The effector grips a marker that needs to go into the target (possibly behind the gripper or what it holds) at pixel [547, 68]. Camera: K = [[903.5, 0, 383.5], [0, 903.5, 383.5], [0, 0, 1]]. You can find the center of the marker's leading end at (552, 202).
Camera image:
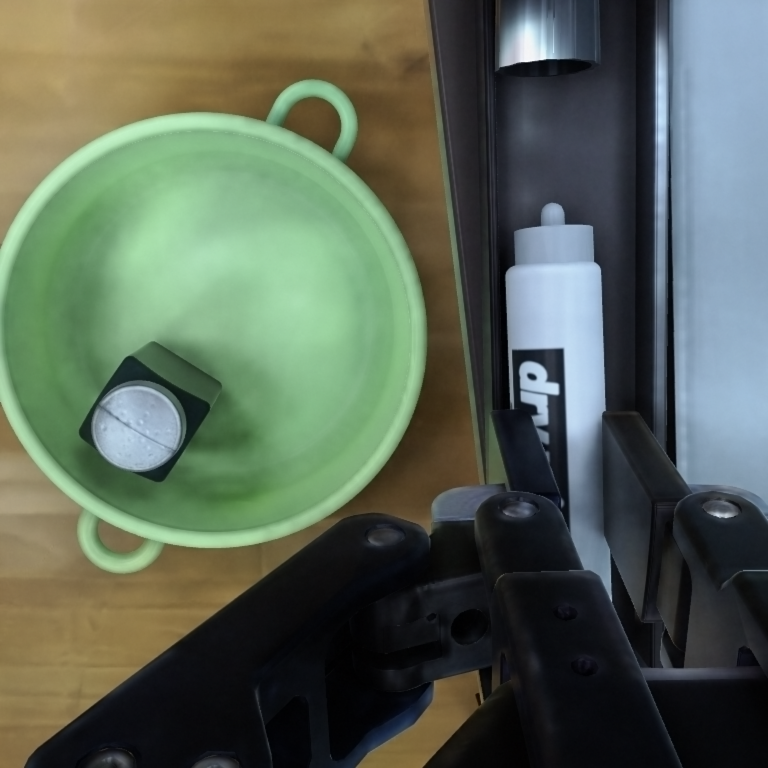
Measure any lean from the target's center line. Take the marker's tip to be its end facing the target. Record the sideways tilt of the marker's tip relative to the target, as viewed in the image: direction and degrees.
Left, 2°

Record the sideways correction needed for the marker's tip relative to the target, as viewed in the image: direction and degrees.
Right, 2°

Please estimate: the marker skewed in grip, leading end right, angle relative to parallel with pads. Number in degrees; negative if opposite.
-1

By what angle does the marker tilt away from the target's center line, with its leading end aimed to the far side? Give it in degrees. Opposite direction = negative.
+6

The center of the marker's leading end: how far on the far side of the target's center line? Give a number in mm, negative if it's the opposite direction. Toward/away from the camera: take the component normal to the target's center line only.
+1.5

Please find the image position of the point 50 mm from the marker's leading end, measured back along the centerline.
(561, 469)

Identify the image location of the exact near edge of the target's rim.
(547, 60)

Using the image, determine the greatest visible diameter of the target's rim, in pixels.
89 px

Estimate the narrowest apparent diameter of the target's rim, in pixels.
15 px

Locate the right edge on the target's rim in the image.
(592, 65)

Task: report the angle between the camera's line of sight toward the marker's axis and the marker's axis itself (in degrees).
82°

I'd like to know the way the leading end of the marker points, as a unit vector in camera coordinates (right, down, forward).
[-0.04, -1.00, -0.05]

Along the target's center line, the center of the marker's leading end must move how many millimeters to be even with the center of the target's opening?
23.7 mm

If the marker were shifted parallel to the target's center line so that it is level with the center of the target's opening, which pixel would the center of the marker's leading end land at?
(551, 69)
